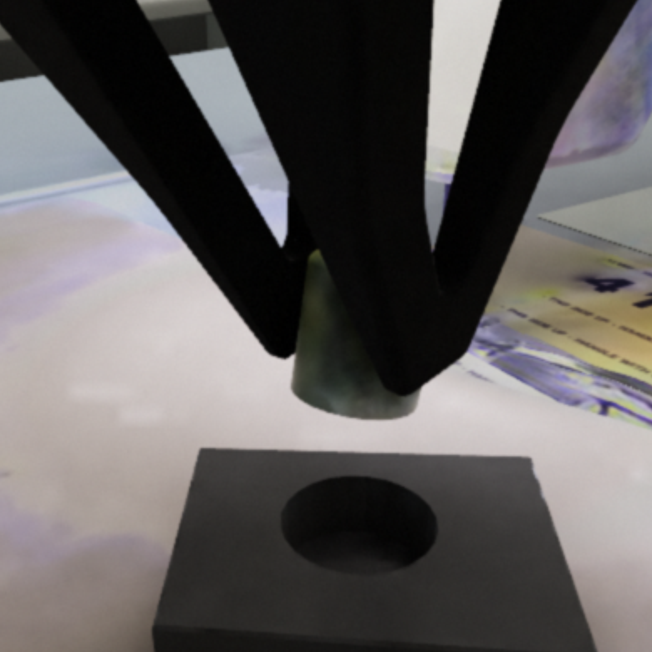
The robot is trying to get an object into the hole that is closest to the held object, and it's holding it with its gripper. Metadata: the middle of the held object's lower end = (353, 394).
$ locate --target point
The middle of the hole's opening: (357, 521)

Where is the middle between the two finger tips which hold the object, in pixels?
(363, 357)

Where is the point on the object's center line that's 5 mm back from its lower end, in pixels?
(358, 363)

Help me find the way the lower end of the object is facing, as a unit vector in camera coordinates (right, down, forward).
[-0.08, 0.91, 0.40]

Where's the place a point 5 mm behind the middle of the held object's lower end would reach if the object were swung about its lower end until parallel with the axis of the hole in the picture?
(354, 365)

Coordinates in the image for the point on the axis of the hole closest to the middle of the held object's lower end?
(362, 400)

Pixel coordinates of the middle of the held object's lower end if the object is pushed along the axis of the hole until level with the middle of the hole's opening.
(348, 513)

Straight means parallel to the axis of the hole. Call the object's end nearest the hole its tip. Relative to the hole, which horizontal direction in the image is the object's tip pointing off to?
Left

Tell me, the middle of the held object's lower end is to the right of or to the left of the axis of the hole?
Left

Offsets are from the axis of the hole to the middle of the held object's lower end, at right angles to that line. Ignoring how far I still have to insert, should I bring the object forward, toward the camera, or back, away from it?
I should bring it forward.

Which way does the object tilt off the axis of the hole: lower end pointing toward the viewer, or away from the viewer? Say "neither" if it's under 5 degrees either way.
Toward

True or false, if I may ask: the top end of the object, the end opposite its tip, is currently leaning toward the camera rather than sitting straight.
False
